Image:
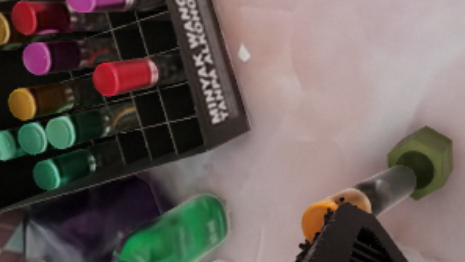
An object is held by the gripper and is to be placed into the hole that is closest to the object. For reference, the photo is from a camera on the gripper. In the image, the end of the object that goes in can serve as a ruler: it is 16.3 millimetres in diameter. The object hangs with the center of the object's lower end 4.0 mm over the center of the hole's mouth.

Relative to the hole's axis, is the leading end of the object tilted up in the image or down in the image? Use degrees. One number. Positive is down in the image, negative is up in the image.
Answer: 7
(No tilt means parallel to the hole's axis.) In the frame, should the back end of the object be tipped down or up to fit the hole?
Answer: down
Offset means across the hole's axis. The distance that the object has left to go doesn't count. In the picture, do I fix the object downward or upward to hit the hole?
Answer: Fix it upward in the picture.
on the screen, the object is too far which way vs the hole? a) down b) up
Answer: a
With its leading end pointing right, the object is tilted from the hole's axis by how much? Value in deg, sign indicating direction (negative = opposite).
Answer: 5
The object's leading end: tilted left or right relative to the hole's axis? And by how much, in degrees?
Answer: 5° right
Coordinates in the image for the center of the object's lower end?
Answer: x=401, y=180
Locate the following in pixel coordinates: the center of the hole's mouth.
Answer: x=414, y=170
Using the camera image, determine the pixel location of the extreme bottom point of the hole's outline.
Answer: x=414, y=189
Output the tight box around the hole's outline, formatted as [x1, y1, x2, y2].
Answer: [395, 151, 434, 189]
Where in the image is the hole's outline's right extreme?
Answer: x=434, y=172
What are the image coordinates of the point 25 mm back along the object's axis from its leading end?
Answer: x=383, y=190
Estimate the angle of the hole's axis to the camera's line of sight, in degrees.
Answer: 22
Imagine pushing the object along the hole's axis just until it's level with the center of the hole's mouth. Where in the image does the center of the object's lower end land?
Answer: x=403, y=178
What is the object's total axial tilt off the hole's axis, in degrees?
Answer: 8
